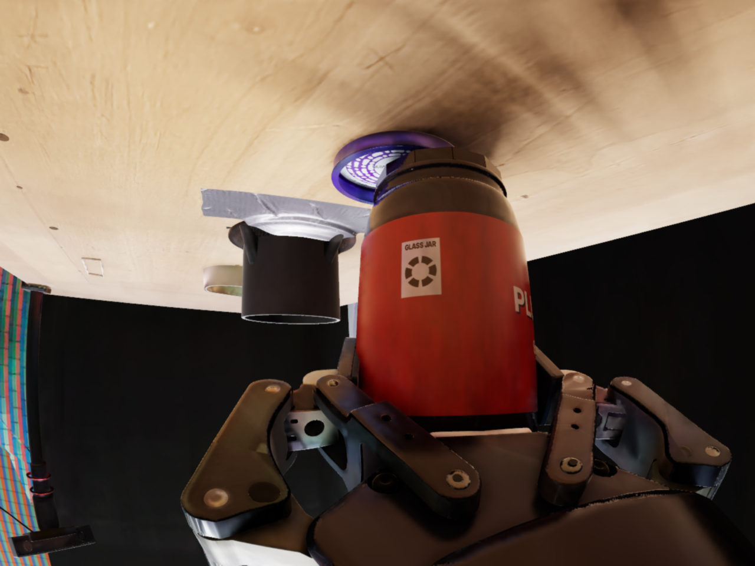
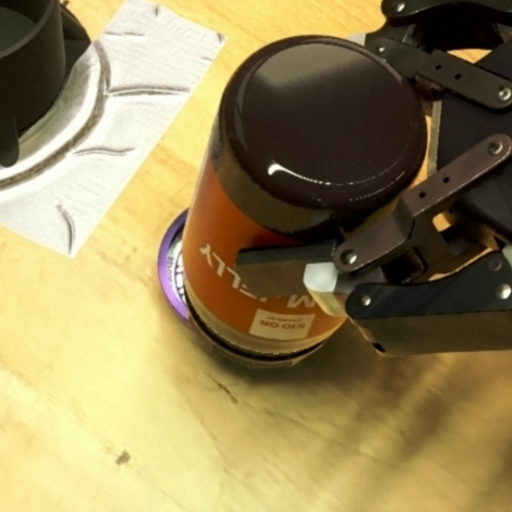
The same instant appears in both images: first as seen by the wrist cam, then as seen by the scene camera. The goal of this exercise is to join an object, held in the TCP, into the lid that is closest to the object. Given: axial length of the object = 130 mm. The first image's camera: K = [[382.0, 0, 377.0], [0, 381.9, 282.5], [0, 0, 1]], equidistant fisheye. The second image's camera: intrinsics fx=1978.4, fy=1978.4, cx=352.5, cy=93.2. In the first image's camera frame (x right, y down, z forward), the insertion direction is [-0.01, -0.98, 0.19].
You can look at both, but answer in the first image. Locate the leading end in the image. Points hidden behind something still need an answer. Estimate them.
[439, 184]

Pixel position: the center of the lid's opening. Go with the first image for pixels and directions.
[398, 180]

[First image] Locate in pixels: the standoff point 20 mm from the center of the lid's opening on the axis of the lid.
[399, 217]

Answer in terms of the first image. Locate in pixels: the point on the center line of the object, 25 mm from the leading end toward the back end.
[441, 230]

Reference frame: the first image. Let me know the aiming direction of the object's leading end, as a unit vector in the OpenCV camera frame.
[0.03, -0.95, 0.33]

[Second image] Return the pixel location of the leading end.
[259, 300]

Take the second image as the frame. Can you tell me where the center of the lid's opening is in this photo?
[242, 263]

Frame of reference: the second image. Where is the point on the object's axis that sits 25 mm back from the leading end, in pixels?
[271, 268]

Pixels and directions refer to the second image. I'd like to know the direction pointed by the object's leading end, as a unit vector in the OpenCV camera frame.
[-0.22, 0.57, 0.80]

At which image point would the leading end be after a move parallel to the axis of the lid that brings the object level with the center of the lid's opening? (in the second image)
[259, 307]

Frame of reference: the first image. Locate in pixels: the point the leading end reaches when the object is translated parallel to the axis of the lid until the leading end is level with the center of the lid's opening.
[438, 173]

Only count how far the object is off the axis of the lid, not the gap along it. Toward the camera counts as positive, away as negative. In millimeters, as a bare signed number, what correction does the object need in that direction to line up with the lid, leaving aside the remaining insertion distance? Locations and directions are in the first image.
-6.0

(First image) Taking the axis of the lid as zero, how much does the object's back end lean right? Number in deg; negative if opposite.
-1

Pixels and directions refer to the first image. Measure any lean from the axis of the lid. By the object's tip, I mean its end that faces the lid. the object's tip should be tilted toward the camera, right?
yes

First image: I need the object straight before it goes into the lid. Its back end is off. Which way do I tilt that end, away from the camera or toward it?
Away from the camera.

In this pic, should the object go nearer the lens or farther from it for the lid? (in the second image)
Farther

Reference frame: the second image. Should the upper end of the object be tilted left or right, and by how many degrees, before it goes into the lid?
Left, 8 degrees

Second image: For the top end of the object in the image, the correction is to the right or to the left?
left
